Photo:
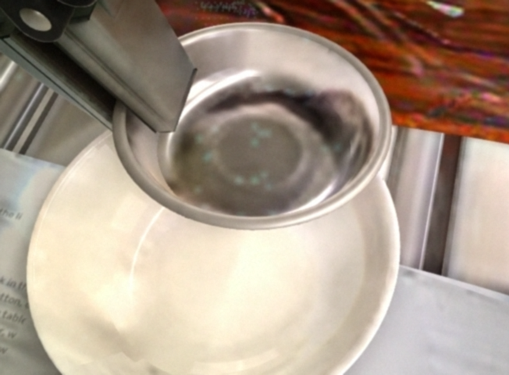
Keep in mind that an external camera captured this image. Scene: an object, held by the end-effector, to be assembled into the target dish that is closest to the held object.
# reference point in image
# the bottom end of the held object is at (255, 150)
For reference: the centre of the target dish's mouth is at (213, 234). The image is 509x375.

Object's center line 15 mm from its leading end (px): (254, 110)
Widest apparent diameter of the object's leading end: 183 px
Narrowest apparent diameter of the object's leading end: 141 px
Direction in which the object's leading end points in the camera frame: [-0.06, 0.57, 0.82]

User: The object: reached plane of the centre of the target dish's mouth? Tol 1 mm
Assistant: No
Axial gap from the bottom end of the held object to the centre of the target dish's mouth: 16.8 mm
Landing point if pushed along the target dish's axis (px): (260, 181)

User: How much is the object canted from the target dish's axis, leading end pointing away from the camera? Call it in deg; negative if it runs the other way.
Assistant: -6

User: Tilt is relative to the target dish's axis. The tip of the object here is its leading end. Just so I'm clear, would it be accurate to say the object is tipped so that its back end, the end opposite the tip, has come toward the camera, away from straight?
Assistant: No

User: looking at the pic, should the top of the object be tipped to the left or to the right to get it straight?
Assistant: left

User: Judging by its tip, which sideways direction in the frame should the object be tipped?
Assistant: Right

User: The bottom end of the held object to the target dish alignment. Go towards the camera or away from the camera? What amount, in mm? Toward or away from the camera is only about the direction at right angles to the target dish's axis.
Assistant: Towards, 11.5 mm

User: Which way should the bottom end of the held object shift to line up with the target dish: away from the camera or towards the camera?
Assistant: Towards
